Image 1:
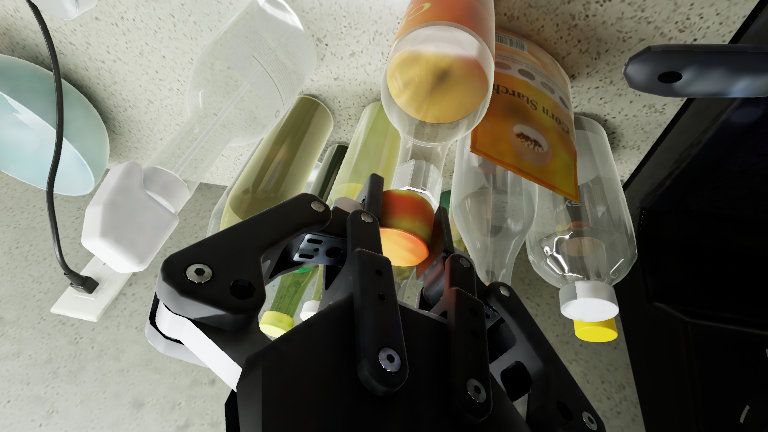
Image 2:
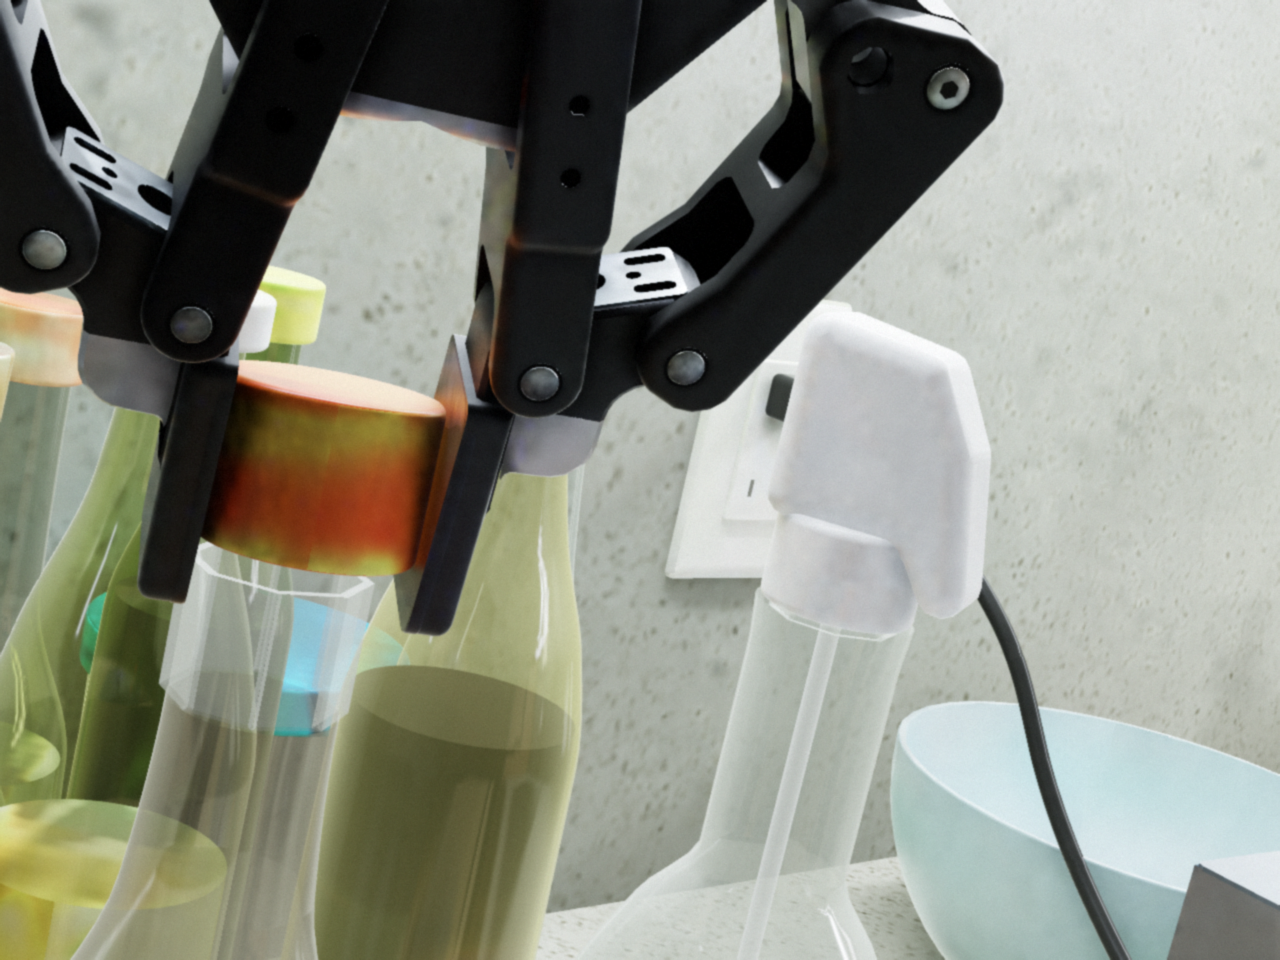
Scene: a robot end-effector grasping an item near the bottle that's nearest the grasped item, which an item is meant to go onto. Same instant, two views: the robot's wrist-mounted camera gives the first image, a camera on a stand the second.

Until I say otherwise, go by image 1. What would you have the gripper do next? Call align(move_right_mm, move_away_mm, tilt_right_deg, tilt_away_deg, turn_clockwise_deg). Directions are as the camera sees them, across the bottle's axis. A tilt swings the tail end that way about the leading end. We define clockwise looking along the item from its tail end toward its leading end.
align(3.8, -1.6, 1, -2, 0)
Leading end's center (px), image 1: (403, 209)
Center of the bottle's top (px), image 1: (412, 205)
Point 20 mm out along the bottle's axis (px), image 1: (405, 238)
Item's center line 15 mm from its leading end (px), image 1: (396, 234)
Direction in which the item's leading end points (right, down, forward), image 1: [0.22, -0.78, 0.58]
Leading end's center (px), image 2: (303, 546)
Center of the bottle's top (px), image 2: (280, 567)
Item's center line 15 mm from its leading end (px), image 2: (323, 440)
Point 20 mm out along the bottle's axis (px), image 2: (308, 424)
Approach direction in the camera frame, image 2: [-0.22, 0.96, 0.18]
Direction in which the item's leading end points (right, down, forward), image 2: [-0.21, 0.97, 0.15]
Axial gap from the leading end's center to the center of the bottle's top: 2.6 mm
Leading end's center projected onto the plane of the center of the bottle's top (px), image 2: (299, 564)
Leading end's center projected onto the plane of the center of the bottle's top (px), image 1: (403, 205)
